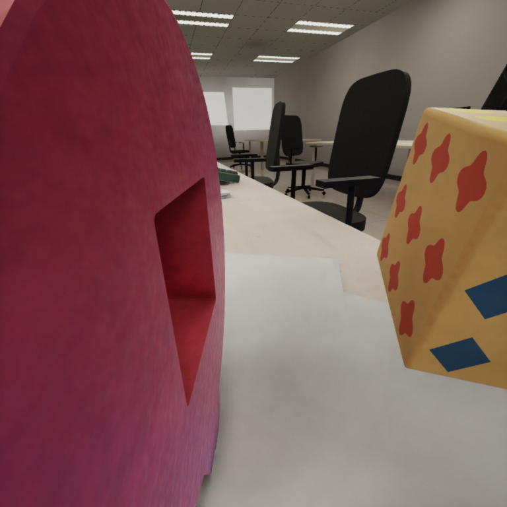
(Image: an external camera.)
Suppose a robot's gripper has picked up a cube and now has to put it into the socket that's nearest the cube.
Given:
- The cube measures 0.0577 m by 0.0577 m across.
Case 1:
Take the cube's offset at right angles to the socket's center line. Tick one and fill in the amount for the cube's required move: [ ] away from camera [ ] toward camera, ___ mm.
Away from camera, 13.4 mm
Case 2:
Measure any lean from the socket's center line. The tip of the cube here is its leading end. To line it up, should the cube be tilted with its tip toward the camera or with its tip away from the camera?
Tilt it 10° with its tip toward the camera.
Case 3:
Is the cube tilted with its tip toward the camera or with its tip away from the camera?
It's tilted 10° with its tip away from the camera.
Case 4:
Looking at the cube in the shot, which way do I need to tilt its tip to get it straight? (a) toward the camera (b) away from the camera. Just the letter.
a
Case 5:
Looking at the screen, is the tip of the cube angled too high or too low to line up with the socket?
Too high
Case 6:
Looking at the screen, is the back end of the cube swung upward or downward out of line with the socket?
downward
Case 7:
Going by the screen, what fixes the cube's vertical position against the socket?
Bring it lower
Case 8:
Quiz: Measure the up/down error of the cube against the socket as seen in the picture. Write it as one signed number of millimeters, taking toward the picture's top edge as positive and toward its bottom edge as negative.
+14.3 mm
